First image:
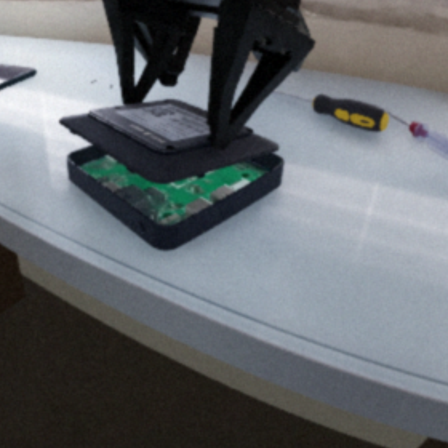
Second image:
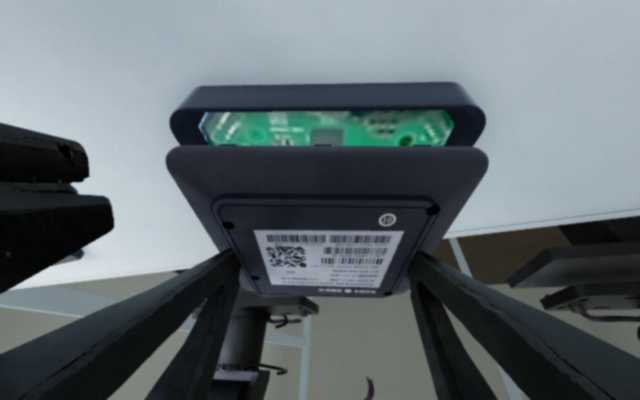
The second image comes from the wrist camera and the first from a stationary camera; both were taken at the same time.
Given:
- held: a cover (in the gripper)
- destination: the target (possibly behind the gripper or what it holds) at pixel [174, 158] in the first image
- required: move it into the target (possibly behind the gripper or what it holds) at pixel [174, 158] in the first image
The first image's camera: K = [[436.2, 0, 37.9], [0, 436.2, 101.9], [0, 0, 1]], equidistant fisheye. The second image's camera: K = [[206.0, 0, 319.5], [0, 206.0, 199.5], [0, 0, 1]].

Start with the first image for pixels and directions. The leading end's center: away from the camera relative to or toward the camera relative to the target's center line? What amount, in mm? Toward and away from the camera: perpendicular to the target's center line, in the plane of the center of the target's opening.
toward, 3.3 mm

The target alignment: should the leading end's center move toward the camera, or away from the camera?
away

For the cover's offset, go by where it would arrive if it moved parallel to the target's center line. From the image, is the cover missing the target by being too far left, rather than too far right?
Yes

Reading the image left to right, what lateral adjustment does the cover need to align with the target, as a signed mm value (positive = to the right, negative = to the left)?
+4.1 mm

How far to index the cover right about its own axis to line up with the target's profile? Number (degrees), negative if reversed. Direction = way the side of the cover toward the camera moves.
1

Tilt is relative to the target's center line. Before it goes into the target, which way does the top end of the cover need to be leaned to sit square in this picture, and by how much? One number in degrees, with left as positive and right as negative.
7°

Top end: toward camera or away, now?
away

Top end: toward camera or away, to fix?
toward

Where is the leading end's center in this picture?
[168, 138]

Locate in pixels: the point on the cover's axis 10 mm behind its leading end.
[169, 123]

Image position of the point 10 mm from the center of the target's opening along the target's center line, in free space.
[174, 145]

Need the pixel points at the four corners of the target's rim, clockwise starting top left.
[63, 155], [178, 114], [287, 159], [165, 229]

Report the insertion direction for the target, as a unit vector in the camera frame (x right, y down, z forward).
[0.12, 0.93, 0.33]

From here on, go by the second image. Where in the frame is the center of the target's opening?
[324, 207]

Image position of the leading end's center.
[323, 240]

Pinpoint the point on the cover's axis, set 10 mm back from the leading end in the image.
[323, 258]

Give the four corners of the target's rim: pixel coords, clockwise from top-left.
[160, 113], [494, 108], [399, 251], [253, 249]

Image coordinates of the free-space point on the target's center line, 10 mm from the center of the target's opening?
[324, 224]

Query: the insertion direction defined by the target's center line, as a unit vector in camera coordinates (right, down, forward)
[0.03, -0.79, 0.61]

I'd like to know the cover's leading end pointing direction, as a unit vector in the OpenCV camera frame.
[0.03, -0.69, 0.72]

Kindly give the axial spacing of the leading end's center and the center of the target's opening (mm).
16.3 mm

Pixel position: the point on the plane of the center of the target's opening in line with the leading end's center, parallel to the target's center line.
[324, 213]

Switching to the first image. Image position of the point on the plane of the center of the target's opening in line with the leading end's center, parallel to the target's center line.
[168, 161]
